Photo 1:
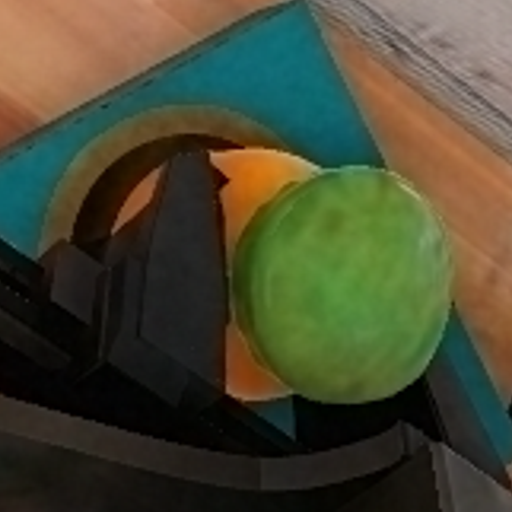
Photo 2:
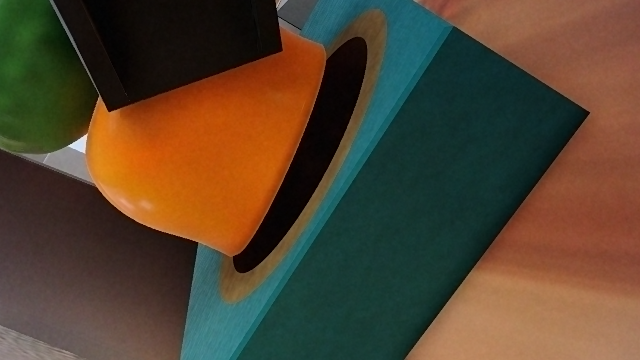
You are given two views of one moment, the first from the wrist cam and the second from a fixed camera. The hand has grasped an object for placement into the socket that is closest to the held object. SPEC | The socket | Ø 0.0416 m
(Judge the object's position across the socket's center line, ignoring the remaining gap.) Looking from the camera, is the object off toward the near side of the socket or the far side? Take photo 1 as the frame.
Far side
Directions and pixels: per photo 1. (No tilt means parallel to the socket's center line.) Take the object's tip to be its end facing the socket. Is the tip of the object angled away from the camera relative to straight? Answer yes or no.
no
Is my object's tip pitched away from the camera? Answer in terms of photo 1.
No.
